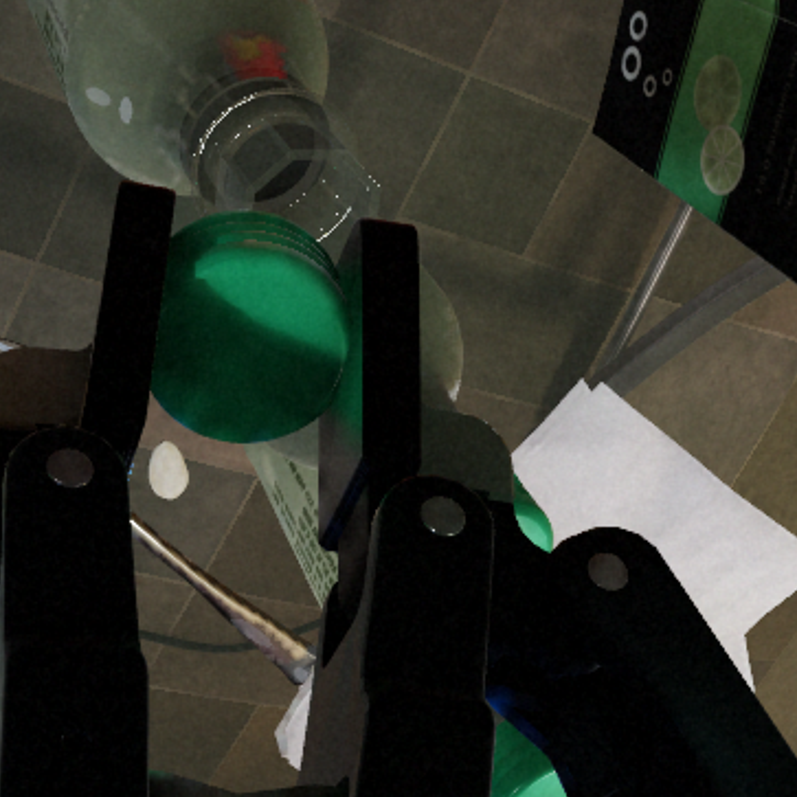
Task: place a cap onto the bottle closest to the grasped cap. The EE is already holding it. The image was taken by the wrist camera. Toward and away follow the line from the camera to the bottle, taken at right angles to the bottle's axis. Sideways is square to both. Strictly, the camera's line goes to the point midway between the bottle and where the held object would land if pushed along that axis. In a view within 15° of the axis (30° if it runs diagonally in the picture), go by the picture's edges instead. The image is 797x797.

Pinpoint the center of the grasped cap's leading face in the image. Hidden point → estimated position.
(240, 300)
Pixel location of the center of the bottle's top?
(310, 216)
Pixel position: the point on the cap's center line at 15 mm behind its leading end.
(247, 348)
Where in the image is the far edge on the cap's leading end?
(289, 377)
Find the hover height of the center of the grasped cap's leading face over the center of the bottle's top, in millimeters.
6.4 mm
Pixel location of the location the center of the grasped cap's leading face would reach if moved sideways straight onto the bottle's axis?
(325, 236)
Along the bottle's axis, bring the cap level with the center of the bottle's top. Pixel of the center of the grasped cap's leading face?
(228, 279)
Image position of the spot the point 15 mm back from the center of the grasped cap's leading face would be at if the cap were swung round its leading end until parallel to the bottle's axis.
(272, 357)
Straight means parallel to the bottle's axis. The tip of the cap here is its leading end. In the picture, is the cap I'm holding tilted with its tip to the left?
No
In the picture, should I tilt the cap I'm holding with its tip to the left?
Yes
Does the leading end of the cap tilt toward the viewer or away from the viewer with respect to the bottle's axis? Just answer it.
away
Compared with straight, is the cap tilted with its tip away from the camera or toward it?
It's tilted with its tip away from the camera.
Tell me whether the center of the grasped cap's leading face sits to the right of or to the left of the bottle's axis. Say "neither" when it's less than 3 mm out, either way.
left
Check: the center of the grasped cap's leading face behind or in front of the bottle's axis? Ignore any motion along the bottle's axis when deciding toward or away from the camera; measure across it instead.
behind
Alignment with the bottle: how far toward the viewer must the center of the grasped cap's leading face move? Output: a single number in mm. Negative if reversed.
+1.2
